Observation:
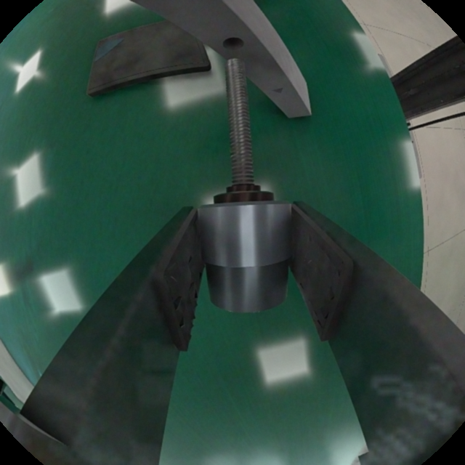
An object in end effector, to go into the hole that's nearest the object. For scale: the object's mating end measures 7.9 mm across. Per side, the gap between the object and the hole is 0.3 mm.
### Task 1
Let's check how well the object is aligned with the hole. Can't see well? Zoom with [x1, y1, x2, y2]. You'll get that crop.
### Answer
[180, 30, 290, 140]
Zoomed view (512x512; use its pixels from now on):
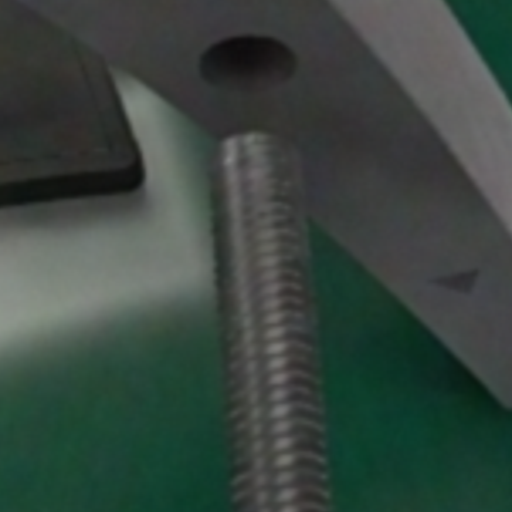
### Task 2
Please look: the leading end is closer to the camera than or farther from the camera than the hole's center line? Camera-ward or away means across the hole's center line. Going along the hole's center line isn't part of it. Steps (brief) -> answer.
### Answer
Leading end at x=254, y=160, hole at x=248, y=65
Gap along the axis ≈ 9.6 mm
Pushed straight in, it lands at x=248, y=86
Its miss has a component of 21.1 px farther from the camera
Scale that way ≈ 6.48 px/mm
Offset = 21.1 / 6.48 = 3.3 mm
=> farther
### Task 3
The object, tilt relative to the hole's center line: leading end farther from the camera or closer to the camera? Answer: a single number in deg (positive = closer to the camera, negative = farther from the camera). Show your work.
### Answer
If it were straight, the object would be seen about 54° from end-on
It's seen about 50° from end-on
Its back end leans 54 - 50 = 4° closer to the camera, so its leading end points farther from the camera
=> -4
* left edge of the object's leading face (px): x=207, y=163
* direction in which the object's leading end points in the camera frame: [-0.06, -0.99, -0.12]
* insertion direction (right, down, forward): [-0.05, -0.98, -0.18]
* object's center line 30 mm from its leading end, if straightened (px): x=273, y=456
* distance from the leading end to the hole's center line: 3.3 mm
